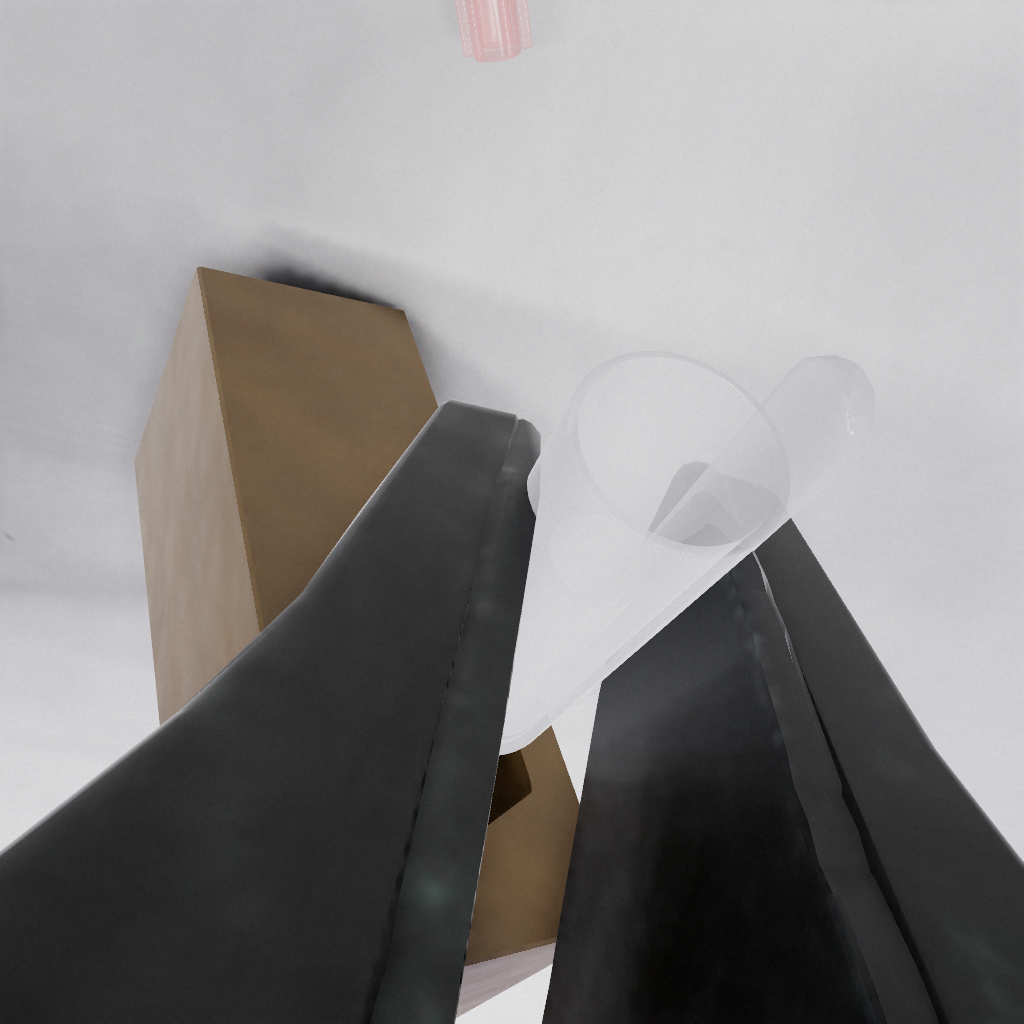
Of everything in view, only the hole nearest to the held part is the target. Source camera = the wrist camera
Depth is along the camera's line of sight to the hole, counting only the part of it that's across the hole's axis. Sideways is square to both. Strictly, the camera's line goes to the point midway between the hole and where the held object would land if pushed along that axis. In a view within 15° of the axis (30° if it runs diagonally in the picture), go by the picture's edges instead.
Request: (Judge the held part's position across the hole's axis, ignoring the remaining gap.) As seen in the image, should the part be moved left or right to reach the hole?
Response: Right
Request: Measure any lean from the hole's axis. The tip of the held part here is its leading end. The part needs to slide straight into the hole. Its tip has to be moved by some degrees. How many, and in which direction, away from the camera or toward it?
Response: 20 degrees, toward the camera.
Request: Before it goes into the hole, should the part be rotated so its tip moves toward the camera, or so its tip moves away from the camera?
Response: It should be rotated so its tip moves toward the camera.
